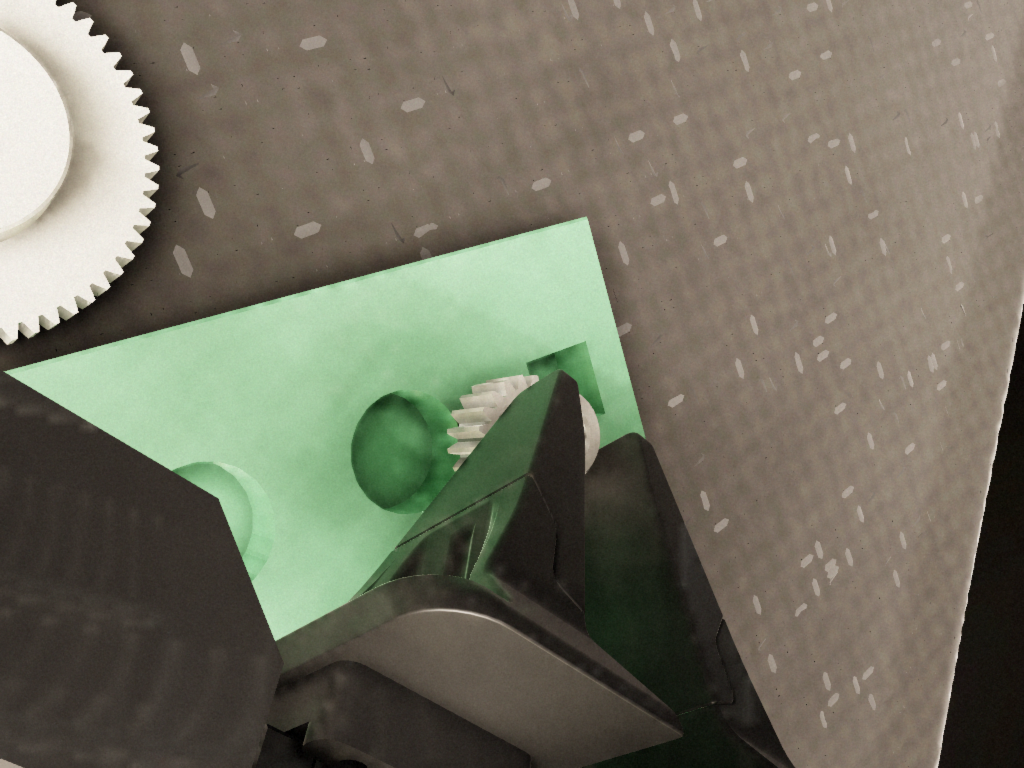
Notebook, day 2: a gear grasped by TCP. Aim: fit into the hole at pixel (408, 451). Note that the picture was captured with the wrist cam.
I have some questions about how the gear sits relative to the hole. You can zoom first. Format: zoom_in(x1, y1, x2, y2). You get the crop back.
zoom_in(290, 300, 620, 630)
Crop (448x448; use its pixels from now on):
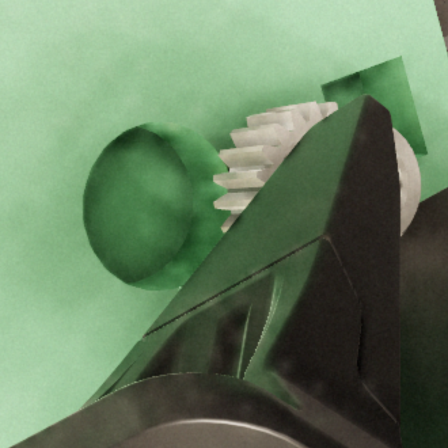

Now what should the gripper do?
Swing the gear's back end 3 deg toward the bottom of the picture and 3 deg toward the viewer, pivoting on its leading end. Move the gear 3 mm toward the bottom of the picture and 14 mm toward the viewer. Then slide it straight in.

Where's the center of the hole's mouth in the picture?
(161, 205)

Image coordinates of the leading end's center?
(282, 189)

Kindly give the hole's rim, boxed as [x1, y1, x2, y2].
[83, 122, 233, 290]

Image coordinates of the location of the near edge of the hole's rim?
(82, 203)

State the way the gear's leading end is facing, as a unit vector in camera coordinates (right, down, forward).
[-0.59, 0.09, 0.80]

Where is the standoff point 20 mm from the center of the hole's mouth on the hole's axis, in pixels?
(233, 209)

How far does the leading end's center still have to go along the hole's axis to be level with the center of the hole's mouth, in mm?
9 mm

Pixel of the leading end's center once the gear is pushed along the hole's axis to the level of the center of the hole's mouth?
(248, 189)

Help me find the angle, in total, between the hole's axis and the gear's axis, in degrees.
4 deg
